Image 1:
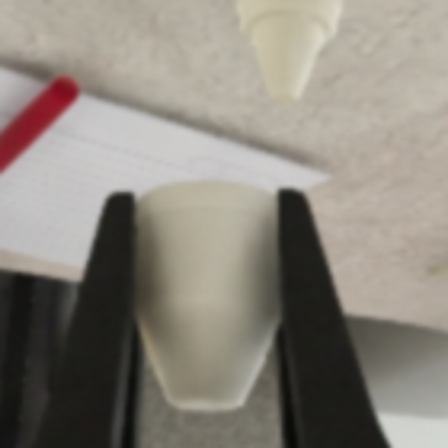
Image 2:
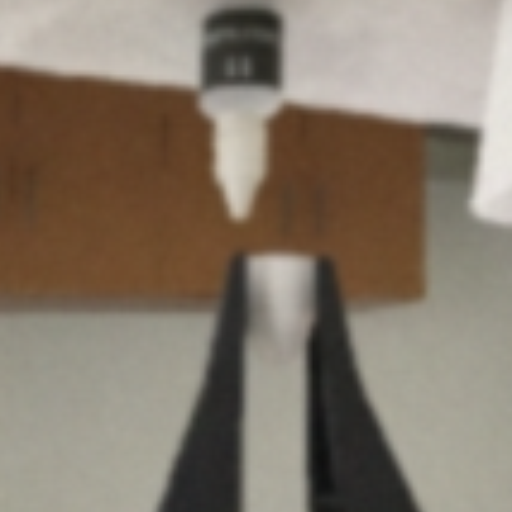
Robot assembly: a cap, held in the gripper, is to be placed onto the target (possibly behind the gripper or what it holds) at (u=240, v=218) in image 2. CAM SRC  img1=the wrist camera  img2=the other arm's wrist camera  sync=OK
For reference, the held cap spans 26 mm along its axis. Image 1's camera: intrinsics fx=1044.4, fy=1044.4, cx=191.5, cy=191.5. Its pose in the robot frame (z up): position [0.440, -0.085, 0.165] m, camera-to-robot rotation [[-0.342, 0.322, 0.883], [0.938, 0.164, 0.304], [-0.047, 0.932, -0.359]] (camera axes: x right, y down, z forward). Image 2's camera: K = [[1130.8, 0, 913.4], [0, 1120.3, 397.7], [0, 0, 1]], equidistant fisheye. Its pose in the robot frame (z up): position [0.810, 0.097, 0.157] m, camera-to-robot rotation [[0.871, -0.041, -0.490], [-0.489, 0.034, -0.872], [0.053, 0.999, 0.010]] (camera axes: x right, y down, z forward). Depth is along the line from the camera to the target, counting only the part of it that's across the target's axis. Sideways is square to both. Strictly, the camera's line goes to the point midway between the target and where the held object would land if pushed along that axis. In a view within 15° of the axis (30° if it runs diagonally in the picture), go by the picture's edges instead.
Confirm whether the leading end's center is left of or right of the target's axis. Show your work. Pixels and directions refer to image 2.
Leading end at [278, 260], target at [240, 218]
Gap along the axis ≈ 11.9 mm
Pushed straight on, it lands at [278, 212]
Its miss has a component of 38.1 px right
Scale that way ≈ 3.86 px/mm
Offset = 38.1 / 3.86 = 9.9 mm
Answer: right
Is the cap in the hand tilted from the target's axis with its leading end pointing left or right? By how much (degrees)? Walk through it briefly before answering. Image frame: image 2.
Leading end at [278, 260]
20 mm back along its center line: [278, 342]
If it were straight, that would be at [279, 342]
The difference has a component of 1.4 px left
At about 3.95 px/mm, that's 1.4 / 3.95 = 0.4 mm
Its back end leans asin(0.4 / 20) = 1° that way, so its leading end points right
Answer: right, 1°
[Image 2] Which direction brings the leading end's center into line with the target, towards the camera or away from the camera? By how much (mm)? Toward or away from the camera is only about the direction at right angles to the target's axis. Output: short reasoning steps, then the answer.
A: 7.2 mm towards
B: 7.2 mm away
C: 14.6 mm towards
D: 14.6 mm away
Image 2: leading end at [278, 260], target at [240, 218]
Image 1: leading end at [210, 206], target at [284, 98]
Let g be the gap along the axis, d the offset away from image 2's camera, and s the offset to the right in image 2
s ≈ 9.9 mm
In image 2 it looks 10.5 mm out along the axis: 0.99 g + 0.17 d = 10.5
In image 1 it looks 14.1 mm out along the axis: 0.9 g - 0.44 d + 0.03 s = 14.1
Solving: g = 11.8 mm, d = -7.2 mm
Answer: B
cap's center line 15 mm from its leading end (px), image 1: [207, 319]
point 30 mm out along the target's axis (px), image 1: [280, 331]
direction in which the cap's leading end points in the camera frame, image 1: [0.03, -0.94, 0.35]
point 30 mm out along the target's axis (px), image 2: [241, 338]
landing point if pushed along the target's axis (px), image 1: [213, 123]
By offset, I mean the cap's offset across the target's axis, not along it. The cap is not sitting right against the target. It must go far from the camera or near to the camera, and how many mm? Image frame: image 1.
Near to the camera, by 8.0 mm.
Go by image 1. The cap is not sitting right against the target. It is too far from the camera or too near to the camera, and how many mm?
Too far from the camera, by 8.0 mm.
